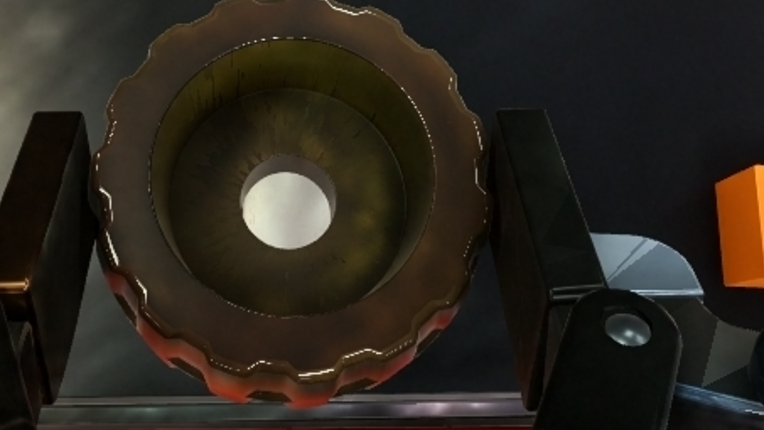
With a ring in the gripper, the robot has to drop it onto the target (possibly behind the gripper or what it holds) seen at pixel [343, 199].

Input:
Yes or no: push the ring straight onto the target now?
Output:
No. Swing the ring's top 5° toward the bottom of the picture, pivoting on its bottom. Move the ring 10.5 mm to the right and 4.2 mm toward the top of the picture. Then guide it straight on.
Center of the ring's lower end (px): (285,217)
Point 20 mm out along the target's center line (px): (351,182)
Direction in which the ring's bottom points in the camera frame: [-0.02, 0.38, 0.93]
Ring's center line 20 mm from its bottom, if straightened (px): (286,201)
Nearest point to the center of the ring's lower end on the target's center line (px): (346,192)
